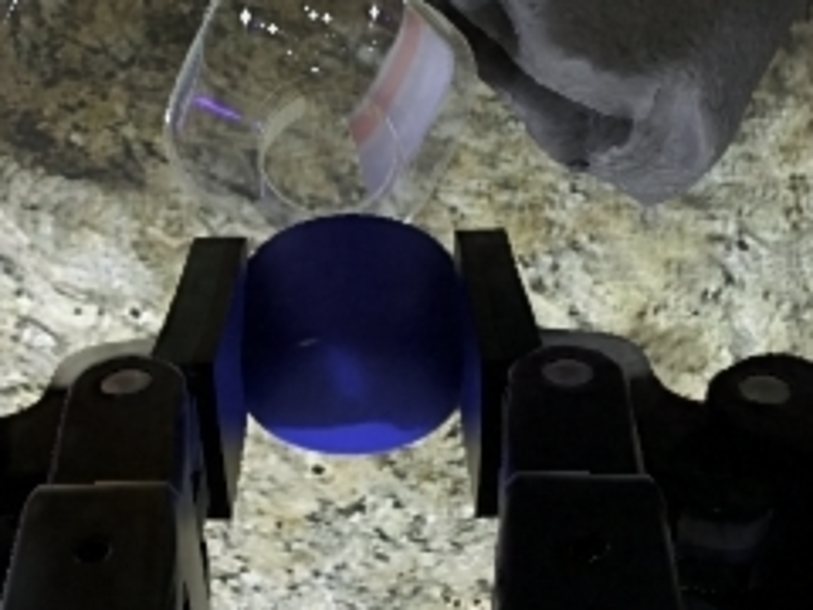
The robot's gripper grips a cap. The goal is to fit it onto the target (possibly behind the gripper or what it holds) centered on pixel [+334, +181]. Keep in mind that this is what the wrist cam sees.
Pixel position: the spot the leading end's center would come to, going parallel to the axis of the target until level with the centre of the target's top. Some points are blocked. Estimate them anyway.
x=337, y=215
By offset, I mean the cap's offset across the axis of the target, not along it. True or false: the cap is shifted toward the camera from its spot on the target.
False
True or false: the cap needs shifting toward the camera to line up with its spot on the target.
True
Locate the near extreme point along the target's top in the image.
x=322, y=109
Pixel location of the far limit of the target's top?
x=346, y=249
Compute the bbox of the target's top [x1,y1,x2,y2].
[260, 109, 409, 250]
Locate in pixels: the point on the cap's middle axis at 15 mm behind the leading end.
x=352, y=375
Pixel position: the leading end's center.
x=350, y=291
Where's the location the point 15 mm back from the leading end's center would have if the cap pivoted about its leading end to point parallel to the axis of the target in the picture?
x=358, y=341
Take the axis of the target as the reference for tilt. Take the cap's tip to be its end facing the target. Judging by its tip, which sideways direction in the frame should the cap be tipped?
Left
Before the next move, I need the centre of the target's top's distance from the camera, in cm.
16.3 cm
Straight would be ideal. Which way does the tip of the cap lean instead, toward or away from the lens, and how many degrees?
Toward the lens, 22°
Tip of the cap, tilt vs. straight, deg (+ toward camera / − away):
22°
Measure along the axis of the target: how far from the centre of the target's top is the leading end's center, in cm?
3.0 cm
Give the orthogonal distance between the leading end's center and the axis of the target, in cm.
0.6 cm
